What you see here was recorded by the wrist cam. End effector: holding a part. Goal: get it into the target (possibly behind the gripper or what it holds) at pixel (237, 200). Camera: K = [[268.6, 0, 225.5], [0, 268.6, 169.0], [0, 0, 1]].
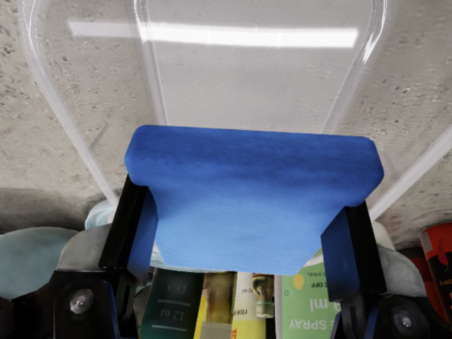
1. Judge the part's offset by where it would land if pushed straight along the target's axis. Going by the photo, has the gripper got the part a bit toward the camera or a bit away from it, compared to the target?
A bit toward the camera, 6.2 mm.
